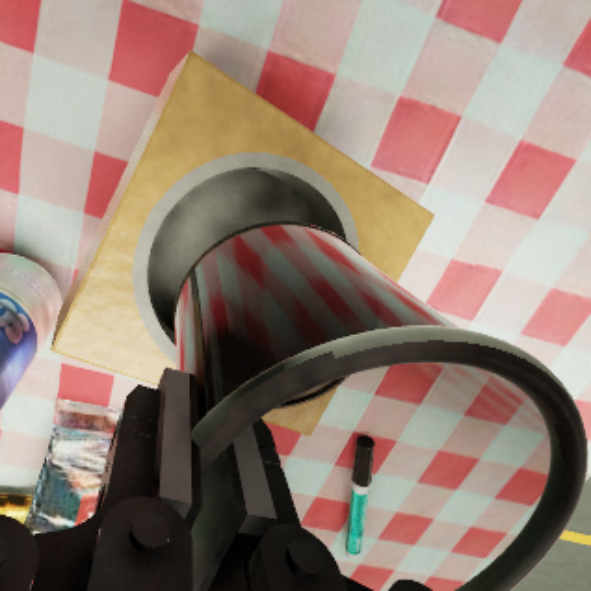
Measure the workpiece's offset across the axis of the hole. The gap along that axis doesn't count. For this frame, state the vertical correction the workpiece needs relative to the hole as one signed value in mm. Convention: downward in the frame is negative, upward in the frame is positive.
+16.4 mm
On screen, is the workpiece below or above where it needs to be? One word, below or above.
below
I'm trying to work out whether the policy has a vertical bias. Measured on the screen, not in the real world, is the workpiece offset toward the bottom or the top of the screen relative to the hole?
Bottom
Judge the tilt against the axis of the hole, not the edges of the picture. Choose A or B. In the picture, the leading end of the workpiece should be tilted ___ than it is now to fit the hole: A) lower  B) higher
A
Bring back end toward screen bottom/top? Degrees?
Toward screen top, 7°
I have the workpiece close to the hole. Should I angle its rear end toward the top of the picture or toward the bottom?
Top
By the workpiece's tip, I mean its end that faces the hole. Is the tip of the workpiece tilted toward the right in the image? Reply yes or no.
yes
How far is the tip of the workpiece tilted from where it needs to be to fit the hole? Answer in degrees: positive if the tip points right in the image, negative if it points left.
+10°
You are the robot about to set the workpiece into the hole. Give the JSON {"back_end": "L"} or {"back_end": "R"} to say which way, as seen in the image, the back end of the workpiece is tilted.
{"back_end": "L"}
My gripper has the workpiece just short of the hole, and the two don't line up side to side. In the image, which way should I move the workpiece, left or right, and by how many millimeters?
Left, 6.1 mm
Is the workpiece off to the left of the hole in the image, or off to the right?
It's off to the right.
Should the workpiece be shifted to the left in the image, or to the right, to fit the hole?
It should be shifted to the left.
